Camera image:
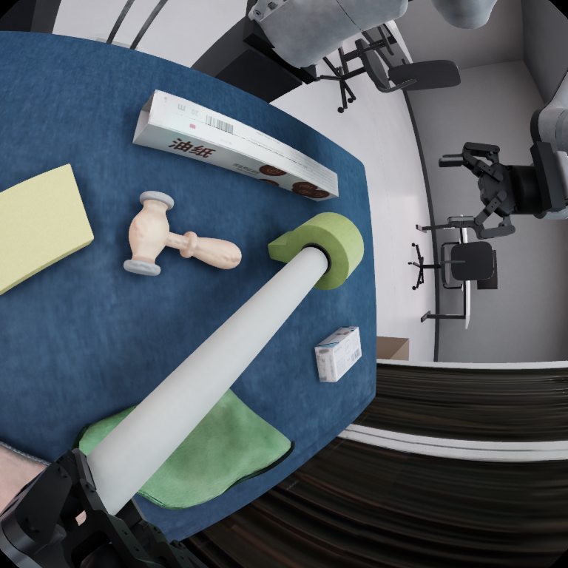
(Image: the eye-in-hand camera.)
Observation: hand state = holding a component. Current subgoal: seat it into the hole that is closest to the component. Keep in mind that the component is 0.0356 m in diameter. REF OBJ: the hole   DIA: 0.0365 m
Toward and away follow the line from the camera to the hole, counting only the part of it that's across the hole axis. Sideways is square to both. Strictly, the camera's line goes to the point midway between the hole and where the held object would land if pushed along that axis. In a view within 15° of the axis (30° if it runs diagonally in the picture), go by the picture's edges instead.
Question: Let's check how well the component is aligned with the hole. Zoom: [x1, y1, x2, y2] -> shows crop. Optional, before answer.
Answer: [210, 200, 350, 340]
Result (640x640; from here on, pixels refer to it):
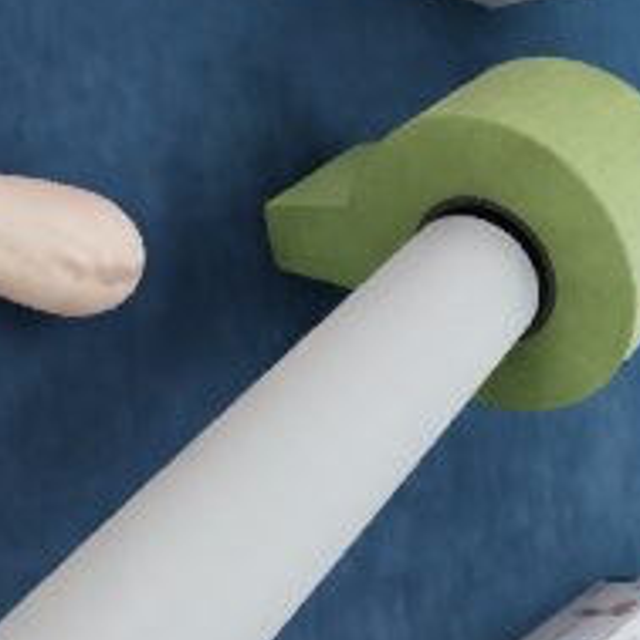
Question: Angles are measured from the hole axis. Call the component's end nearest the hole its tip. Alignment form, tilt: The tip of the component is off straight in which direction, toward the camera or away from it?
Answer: The tip is off straight by 6° away from the camera.
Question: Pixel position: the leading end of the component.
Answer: (472, 281)
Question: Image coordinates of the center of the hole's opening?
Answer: (483, 271)
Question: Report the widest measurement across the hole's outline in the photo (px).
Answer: 146 px
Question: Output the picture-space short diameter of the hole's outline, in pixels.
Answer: 109 px
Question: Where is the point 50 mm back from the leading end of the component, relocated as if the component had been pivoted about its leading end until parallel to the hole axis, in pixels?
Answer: (358, 381)
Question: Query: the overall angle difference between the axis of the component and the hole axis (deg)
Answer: 6°
